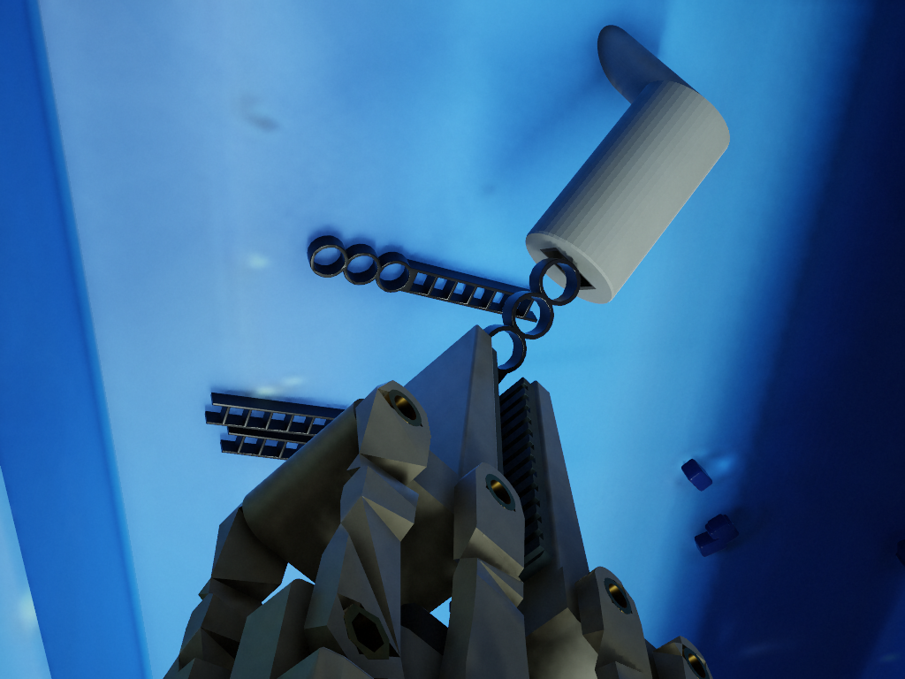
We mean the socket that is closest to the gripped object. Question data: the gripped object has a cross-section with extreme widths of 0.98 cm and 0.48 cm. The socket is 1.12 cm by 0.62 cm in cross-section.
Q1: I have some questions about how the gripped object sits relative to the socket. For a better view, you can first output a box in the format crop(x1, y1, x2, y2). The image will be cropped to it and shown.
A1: crop(500, 220, 680, 400)
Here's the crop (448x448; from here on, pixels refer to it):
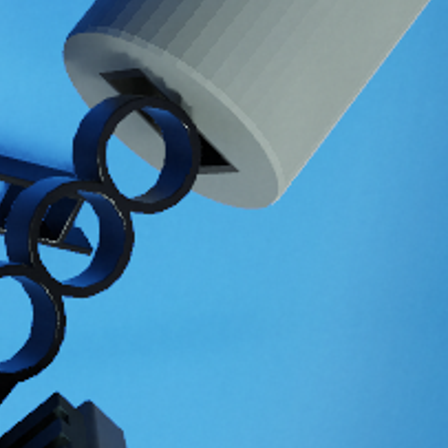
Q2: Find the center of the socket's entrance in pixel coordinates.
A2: (168, 122)
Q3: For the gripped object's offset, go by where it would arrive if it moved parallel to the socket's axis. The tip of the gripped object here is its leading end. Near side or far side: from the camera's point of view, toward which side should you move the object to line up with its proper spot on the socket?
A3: Far side
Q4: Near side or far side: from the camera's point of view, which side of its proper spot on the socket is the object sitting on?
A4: Near side
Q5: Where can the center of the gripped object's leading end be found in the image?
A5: (172, 109)
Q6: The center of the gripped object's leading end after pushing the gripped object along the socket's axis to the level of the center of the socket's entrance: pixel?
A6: (178, 102)
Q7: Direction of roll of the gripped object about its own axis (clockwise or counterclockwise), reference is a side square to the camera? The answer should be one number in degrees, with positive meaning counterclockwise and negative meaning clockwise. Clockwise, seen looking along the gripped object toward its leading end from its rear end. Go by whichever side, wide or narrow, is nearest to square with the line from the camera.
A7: -23
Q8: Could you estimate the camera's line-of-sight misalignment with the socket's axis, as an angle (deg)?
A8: 69
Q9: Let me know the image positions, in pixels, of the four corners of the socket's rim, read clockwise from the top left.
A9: (108, 80), (143, 75), (230, 165), (193, 167)
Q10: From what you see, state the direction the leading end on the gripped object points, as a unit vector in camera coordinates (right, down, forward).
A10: [0.63, -0.76, 0.17]
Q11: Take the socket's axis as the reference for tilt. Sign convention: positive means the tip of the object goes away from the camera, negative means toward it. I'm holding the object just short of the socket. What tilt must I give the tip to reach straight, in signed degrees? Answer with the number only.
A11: 4
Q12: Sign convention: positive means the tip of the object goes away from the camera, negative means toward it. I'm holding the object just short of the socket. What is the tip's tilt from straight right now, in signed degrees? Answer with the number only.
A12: -4
